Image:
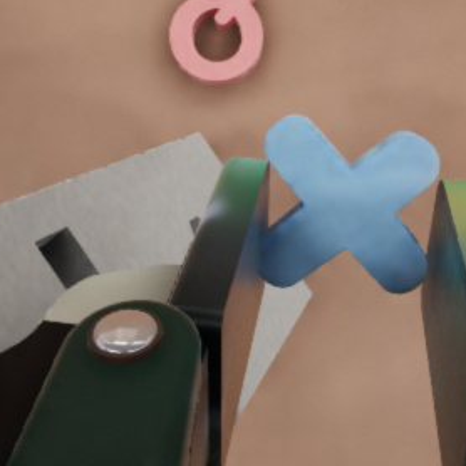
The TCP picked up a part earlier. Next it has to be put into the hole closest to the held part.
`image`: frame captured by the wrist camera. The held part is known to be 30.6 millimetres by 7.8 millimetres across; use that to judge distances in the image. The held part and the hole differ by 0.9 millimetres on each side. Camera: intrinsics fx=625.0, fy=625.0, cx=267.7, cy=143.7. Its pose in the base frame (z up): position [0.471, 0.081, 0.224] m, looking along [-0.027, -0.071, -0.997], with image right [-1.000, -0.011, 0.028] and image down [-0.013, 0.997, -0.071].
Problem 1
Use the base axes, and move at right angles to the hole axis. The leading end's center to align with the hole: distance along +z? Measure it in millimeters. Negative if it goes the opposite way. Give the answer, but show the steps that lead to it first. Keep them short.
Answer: Move down in the image ≈ -9.4 mm, along [-0.56, 0.83, 0.07]
Move farther from the camera ≈ 6.0 mm, along [-0.37, -0.17, -0.91]
z: -9.4 × 0.07 + 6.0 × -0.91 = -6.1 mm
Answer: -6.1

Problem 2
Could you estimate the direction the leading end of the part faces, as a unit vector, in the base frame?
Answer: [0.73, 0.66, -0.20]

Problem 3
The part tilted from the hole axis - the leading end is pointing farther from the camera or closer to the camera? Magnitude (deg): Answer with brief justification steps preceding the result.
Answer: If it were straight, the part would be seen about 63° from end-on
It's seen about 75° from end-on
Its tail end leans 75 - 63 = 12° farther from the camera, so its leading end points closer to the camera
Answer: closer, 12 deg

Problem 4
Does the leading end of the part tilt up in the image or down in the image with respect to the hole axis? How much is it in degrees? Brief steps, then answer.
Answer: Leading end at (263, 270)
30 mm back along its center line: (418, 138)
If it were straight, that would be at (434, 161)
The difference has a component of 26.8 px up in the image
At about 7.3 px/mm, that's 26.8 / 7.3 = 3.7 mm
Its tail end leans asin(3.7 / 30) = 7° that way, so its leading end points down in the image
Answer: down, 7 deg

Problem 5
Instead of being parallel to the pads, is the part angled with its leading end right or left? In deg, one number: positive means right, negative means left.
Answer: -44

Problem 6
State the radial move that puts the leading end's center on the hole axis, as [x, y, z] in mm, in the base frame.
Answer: [3.0, -8.8, -6.2]

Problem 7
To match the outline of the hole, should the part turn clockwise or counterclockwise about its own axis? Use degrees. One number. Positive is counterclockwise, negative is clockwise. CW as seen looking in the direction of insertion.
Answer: -4

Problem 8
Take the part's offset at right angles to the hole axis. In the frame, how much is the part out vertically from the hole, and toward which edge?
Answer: 9.4 mm, toward the bottom edge

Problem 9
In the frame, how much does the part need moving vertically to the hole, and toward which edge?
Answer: 9.4 mm, toward the top edge

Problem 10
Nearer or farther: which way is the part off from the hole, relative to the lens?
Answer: Nearer

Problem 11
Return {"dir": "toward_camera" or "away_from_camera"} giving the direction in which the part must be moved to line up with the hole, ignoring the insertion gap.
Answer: {"dir": "away_from_camera"}

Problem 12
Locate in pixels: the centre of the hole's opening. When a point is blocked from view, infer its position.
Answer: (101, 308)

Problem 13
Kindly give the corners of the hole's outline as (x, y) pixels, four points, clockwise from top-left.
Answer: (34, 242), (67, 226), (165, 369), (139, 397)

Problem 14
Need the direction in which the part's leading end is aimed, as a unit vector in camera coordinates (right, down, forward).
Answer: [-0.74, 0.66, 0.13]

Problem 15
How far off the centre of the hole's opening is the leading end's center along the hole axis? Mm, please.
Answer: 34.2 mm

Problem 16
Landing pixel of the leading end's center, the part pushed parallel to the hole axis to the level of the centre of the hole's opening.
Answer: (109, 368)
